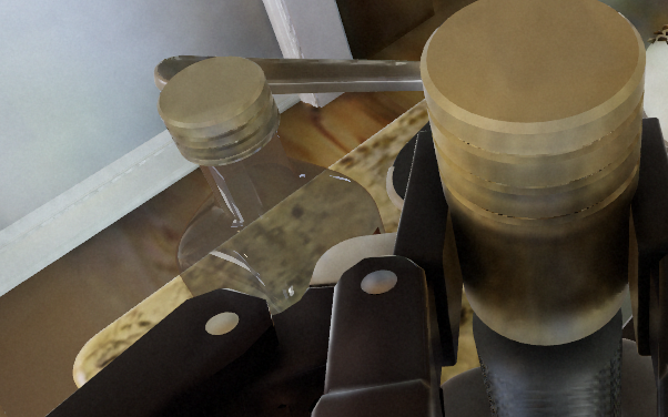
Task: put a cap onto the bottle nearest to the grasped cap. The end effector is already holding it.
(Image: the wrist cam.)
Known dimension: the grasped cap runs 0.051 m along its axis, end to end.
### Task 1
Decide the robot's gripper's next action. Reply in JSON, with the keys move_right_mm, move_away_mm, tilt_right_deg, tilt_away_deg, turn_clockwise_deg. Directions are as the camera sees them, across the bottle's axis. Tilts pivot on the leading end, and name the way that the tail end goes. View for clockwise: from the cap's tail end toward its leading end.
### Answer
{"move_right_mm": -0.8, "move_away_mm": -0.4, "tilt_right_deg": -1, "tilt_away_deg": -1, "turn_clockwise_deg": 0}
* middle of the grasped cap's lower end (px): (546, 271)
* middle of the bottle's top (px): (546, 317)
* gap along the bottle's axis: 1.47 cm
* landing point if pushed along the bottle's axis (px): (551, 315)
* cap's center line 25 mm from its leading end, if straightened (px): (537, 179)
